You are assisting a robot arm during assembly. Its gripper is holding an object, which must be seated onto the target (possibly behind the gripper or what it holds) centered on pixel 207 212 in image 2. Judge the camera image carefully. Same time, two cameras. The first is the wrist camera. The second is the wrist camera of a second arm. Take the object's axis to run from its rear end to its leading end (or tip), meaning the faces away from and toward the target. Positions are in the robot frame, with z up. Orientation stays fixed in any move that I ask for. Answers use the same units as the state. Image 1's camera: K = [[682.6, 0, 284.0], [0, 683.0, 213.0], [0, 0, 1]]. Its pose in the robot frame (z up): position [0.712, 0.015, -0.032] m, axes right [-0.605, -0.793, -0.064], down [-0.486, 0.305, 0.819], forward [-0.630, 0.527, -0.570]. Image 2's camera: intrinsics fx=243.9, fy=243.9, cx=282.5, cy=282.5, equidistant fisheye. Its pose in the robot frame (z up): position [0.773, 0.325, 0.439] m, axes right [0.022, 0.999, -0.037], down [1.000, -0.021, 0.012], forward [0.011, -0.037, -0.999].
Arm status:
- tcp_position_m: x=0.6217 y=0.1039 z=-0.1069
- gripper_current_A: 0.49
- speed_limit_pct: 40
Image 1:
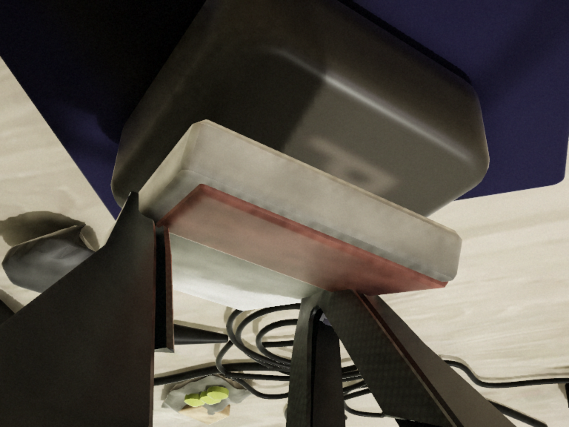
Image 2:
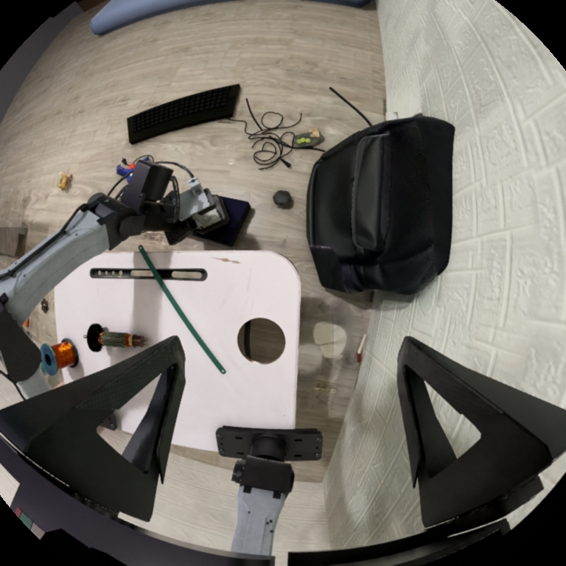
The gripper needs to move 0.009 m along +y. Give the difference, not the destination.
x=0.0000 y=0.0090 z=0.0000
